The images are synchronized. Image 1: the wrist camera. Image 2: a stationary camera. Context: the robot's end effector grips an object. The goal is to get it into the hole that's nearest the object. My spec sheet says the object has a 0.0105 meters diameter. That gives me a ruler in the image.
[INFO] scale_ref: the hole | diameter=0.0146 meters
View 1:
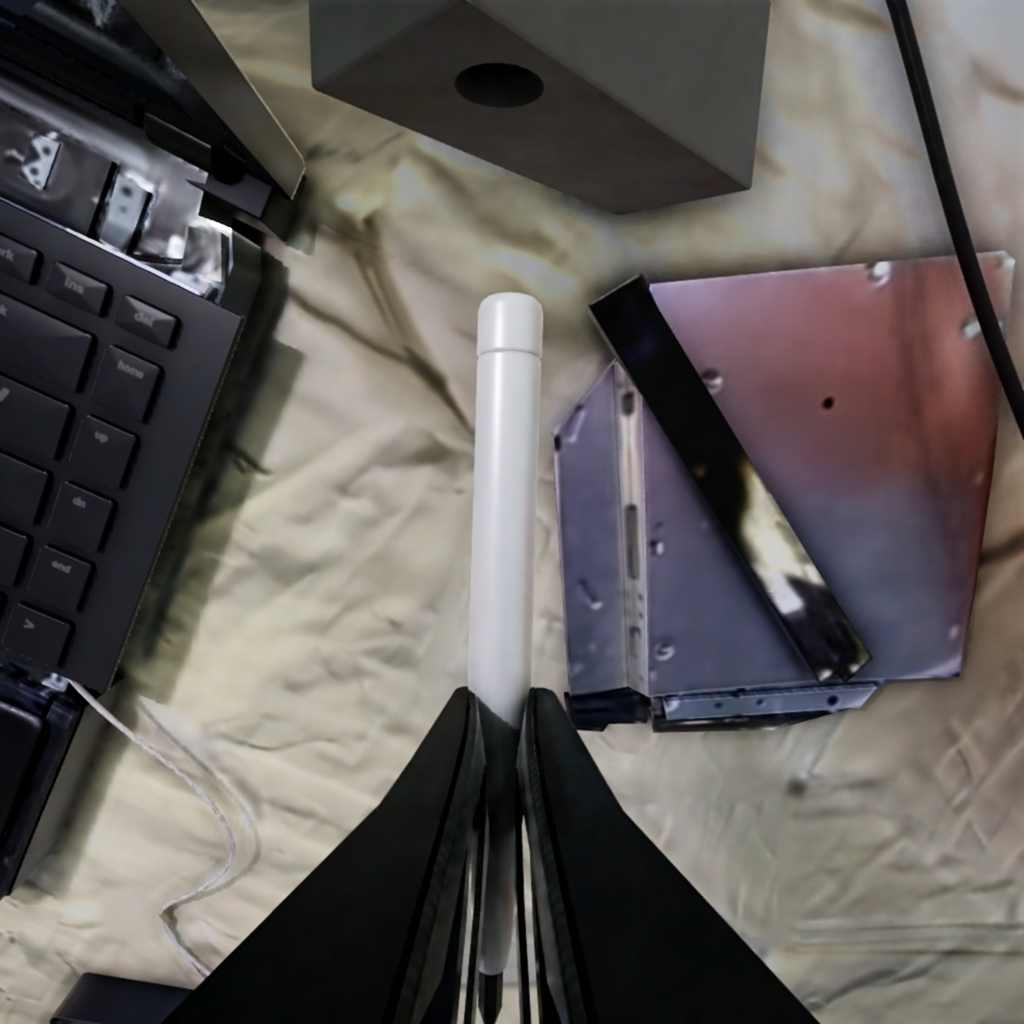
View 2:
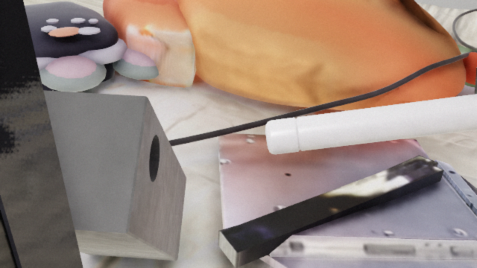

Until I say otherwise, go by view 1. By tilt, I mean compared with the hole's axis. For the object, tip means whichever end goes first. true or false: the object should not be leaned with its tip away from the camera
true

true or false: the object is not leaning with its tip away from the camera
false

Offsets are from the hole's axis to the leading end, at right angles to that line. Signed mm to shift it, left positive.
2.8 mm

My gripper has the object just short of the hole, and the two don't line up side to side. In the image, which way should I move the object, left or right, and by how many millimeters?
Left, 2.8 mm

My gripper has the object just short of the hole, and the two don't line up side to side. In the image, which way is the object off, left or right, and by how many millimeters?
Right, 2.8 mm

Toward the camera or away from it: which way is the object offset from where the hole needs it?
Toward
